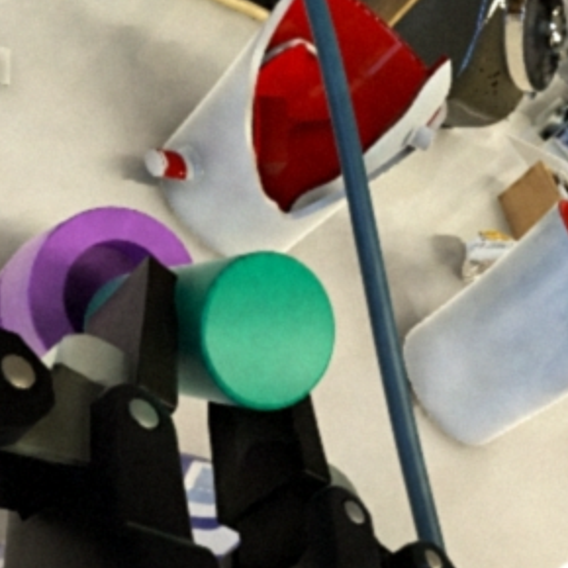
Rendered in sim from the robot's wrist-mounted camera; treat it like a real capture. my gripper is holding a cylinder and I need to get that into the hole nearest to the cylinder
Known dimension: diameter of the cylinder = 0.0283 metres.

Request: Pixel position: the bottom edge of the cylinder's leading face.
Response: (142, 384)
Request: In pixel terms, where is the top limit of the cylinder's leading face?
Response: (131, 273)
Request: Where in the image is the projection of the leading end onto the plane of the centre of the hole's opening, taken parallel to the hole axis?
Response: (135, 329)
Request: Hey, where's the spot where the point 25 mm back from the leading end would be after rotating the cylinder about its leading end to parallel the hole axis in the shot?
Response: (180, 327)
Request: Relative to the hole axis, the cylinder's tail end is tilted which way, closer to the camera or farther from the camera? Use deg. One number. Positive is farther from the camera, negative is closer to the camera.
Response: 0
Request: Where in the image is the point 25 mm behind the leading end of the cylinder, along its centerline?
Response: (181, 330)
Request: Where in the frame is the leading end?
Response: (136, 329)
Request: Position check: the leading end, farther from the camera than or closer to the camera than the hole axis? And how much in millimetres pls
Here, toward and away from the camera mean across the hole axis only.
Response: 3.3 mm farther
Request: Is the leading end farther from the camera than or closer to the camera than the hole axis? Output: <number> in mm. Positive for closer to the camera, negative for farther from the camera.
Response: -3.3
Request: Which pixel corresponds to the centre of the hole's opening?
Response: (120, 297)
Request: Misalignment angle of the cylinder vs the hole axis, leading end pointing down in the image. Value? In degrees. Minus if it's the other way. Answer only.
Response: -1
